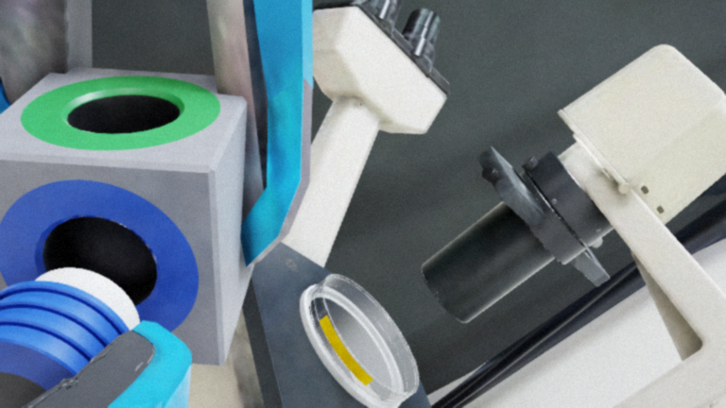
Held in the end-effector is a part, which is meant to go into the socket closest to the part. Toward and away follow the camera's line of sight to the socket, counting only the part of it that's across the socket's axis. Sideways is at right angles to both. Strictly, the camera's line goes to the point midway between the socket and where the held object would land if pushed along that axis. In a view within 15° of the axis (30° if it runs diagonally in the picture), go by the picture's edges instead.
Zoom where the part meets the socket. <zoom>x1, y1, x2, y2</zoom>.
<zoom>0, 108, 300, 408</zoom>
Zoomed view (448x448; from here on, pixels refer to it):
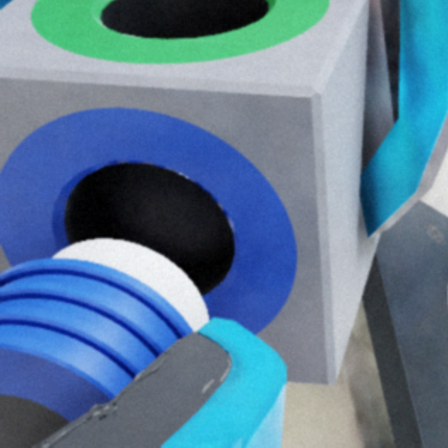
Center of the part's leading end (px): [125, 311]
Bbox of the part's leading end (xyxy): [39, 236, 211, 381]
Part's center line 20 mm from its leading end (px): [75, 379]
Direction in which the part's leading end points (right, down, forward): [0.08, -0.44, 0.90]
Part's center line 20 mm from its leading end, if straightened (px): [81, 385]

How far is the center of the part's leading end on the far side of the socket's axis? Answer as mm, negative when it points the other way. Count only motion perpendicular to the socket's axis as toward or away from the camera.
4.0

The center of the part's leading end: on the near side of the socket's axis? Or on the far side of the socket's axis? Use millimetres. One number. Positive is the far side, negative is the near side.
4.0

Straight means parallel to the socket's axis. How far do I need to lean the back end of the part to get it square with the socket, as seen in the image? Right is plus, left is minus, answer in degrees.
4°

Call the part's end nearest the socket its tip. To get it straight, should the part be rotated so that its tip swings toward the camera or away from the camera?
Toward the camera

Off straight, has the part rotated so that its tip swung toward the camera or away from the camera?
Away from the camera
